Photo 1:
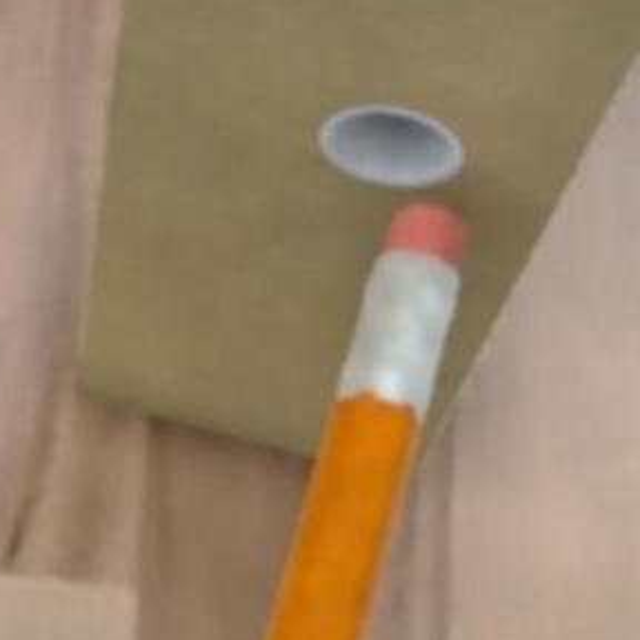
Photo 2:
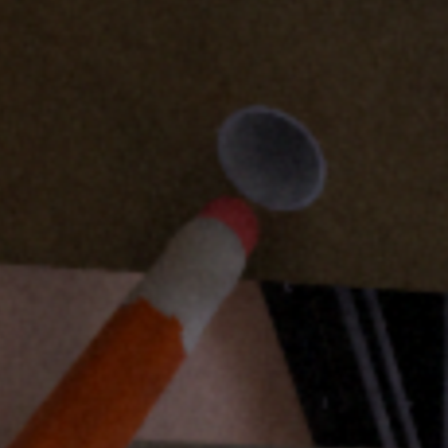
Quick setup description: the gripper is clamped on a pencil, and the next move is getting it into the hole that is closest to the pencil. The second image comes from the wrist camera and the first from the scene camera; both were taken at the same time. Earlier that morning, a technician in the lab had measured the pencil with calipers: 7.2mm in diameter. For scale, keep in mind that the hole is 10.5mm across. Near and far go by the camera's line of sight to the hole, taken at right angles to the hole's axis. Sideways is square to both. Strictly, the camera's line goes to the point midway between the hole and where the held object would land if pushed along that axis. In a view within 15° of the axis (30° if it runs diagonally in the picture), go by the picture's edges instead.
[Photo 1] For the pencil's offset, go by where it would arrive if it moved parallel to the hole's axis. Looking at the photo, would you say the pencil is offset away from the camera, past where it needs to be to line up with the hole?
Yes
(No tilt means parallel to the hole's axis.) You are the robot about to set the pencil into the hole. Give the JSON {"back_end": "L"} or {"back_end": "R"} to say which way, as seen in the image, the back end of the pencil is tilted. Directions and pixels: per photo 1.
{"back_end": "L"}
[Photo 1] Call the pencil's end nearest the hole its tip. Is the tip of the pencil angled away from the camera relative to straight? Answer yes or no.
yes
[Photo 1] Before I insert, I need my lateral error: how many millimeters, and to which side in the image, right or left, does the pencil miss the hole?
4.6 mm, right
